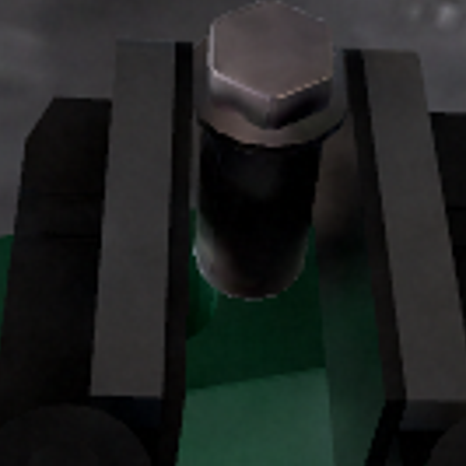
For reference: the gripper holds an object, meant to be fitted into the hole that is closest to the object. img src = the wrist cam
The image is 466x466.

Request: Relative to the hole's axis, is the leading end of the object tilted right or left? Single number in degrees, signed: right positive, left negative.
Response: 0
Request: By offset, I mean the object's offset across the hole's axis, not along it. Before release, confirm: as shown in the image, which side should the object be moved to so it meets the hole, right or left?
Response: Left
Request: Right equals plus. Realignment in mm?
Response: -9.1 mm
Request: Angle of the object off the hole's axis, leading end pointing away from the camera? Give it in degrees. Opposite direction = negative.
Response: -3
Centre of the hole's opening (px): (158, 293)
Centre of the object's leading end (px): (249, 254)
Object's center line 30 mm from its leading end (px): (273, 47)
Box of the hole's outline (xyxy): [97, 243, 218, 347]
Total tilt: 3 degrees
